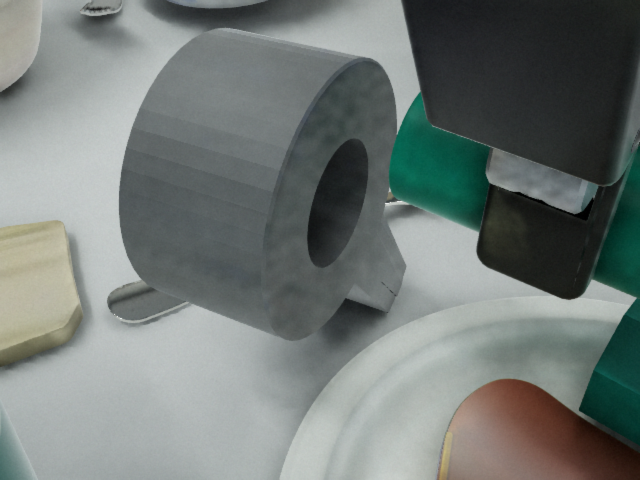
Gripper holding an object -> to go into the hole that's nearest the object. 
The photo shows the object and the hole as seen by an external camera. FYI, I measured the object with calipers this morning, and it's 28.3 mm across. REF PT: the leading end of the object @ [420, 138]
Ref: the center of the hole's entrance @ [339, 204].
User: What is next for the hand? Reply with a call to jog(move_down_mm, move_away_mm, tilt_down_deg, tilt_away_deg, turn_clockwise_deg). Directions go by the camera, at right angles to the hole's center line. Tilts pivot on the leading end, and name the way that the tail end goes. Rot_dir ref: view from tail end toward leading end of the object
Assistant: jog(19.1, 4.2, -6, 3, 0)
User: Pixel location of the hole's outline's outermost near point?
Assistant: [312, 200]
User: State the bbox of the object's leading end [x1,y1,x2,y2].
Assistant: [387, 76, 450, 198]
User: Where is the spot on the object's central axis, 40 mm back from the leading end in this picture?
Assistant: [597, 204]
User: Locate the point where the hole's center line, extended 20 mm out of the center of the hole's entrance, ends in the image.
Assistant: [418, 227]
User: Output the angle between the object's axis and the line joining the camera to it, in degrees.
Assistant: 70 deg
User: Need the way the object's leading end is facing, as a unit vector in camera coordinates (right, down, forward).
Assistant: [-0.83, -0.38, 0.41]
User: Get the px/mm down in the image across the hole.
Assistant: 4.2
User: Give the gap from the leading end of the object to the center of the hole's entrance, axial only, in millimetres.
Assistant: 16.0 mm
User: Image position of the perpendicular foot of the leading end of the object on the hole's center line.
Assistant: [402, 222]
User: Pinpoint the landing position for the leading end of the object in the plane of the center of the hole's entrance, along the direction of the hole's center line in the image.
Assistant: [355, 122]
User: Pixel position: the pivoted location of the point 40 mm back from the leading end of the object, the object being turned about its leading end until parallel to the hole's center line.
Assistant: [605, 185]
